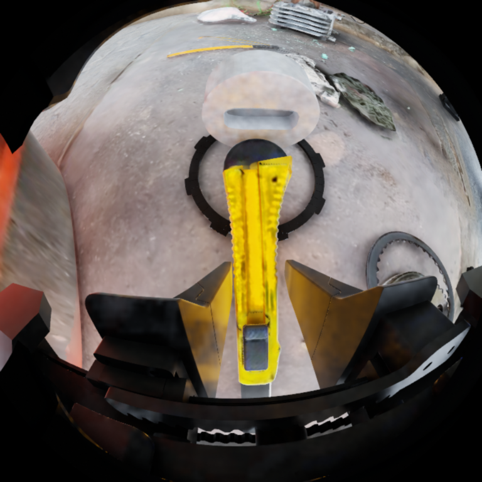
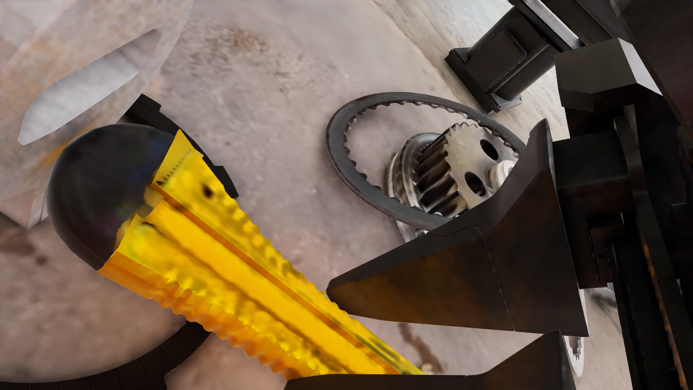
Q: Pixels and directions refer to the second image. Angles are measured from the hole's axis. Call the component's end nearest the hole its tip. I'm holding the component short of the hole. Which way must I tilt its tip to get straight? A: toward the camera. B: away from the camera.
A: B

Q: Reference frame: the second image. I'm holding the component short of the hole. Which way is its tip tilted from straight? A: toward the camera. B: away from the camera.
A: A

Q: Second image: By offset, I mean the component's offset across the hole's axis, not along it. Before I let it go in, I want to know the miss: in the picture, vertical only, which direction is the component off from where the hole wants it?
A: Down

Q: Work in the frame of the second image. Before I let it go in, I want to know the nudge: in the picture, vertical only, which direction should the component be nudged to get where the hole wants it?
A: Up

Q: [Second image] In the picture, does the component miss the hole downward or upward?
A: It misses downward in the picture.

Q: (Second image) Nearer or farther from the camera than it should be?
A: farther

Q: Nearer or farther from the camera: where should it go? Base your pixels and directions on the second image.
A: nearer
